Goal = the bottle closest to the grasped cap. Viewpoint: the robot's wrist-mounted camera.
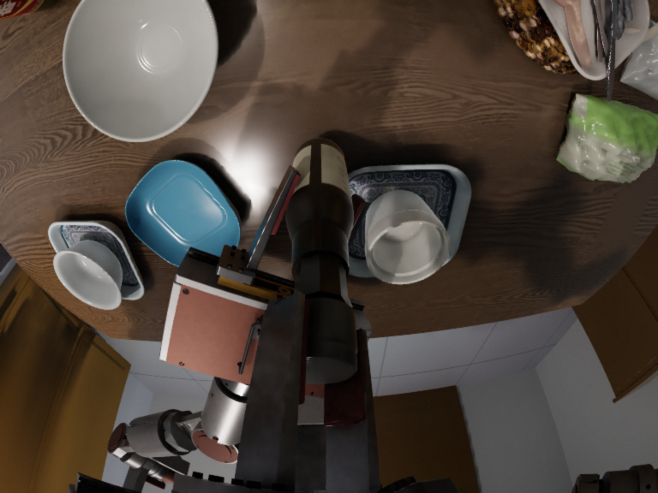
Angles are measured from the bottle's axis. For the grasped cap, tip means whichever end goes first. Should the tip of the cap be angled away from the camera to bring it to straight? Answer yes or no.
yes
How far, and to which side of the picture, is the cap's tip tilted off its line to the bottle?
2° to the right
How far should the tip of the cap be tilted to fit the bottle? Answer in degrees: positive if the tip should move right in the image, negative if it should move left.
-2°
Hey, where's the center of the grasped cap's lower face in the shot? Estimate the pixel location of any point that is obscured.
(320, 317)
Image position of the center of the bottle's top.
(321, 308)
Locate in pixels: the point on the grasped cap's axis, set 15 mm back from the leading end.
(320, 347)
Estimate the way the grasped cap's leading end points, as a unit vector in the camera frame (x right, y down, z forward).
[0.00, -0.70, 0.71]
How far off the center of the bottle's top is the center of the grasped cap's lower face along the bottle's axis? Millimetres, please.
5 mm
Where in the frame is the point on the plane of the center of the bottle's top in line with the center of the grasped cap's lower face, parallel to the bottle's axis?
(320, 308)
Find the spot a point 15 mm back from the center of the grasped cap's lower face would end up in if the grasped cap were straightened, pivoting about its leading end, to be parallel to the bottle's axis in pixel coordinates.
(321, 346)
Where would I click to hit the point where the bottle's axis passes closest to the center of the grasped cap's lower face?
(321, 317)
